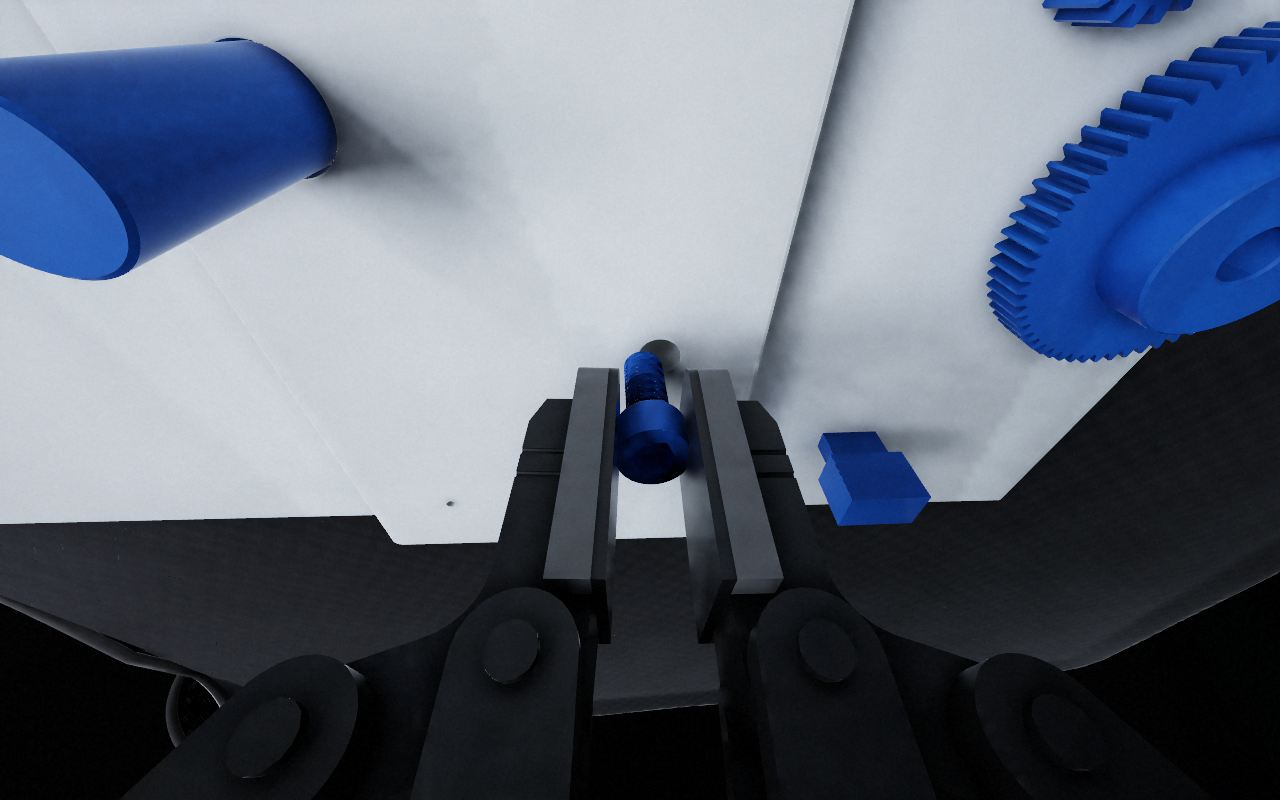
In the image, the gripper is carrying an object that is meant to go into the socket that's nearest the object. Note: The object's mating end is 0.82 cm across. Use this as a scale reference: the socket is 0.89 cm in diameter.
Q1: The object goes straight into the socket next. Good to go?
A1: Not yet. Swing the object's rear end 5.0 degrees to the far side, pivoting on its leading end. Move the object 4 mm right and 1 mm to the near side. Then guide it straight in.

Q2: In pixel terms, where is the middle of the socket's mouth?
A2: (659, 357)

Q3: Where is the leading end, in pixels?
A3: (643, 366)

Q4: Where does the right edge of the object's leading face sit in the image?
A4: (662, 364)

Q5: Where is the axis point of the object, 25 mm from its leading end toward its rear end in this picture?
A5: (652, 445)

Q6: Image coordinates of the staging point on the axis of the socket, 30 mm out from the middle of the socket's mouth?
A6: (673, 464)

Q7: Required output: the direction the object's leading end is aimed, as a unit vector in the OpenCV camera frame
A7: [-0.06, -0.60, 0.80]

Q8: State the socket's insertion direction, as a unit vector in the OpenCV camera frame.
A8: [-0.04, -0.67, 0.74]

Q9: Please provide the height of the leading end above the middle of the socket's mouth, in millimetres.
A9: 2 mm

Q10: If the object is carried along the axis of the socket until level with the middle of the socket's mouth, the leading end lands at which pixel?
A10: (642, 362)

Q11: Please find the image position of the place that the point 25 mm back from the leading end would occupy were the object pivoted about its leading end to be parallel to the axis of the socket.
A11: (650, 454)

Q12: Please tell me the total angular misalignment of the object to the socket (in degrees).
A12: 5.1 degrees
